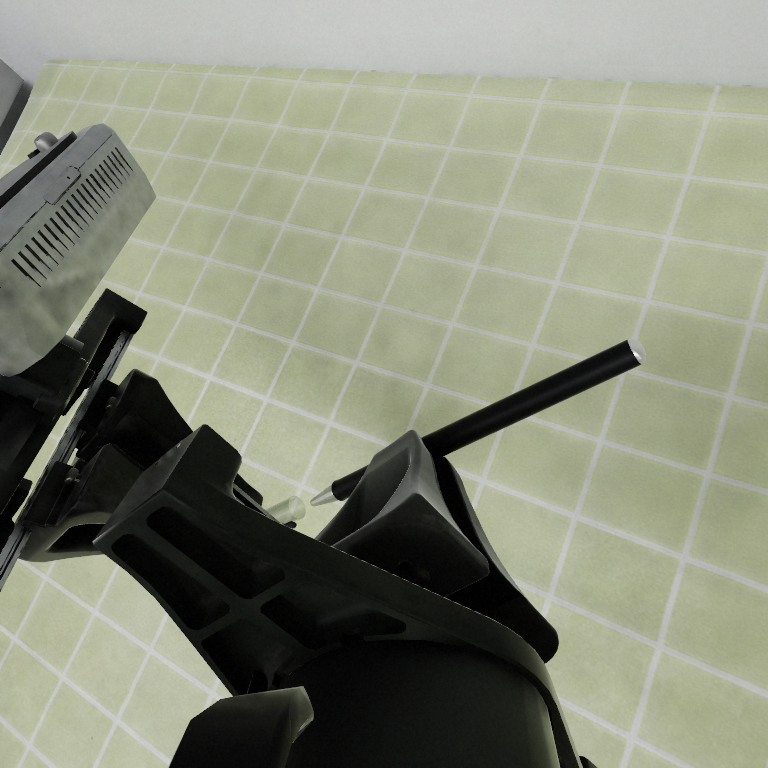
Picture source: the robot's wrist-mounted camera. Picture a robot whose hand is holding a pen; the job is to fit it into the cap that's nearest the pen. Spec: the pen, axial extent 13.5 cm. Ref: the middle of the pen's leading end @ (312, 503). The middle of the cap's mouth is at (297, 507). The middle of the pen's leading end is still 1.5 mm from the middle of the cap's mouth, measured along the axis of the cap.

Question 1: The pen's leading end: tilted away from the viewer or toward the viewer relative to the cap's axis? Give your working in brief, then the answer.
Leading end at (312, 503)
50 mm back along its center line: (406, 459)
If it were straight, that would be at (411, 457)
The difference has a component of 5.4 px toward the viewer
At about 1.29 px/mm, that's 5.4 / 1.29 = 4.2 mm
Its tail end leans asin(4.2 / 50) = 5° that way, so its leading end points away from the viewer
Answer: away

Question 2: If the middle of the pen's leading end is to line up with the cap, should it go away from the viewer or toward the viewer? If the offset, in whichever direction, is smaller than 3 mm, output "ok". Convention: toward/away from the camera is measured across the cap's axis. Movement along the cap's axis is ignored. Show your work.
Leading end at (312, 503), cap at (297, 507)
Gap along the axis ≈ 1.5 mm
Pushed straight in, it lands at (310, 504)
Its miss has a component of 13.2 px away from the viewer
Scale that way ≈ 1.64 px/mm
Offset = 13.2 / 1.64 = 8.0 mm
Answer: toward
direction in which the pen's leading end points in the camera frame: [-0.74, 0.43, 0.52]
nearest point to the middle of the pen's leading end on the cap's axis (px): (299, 506)
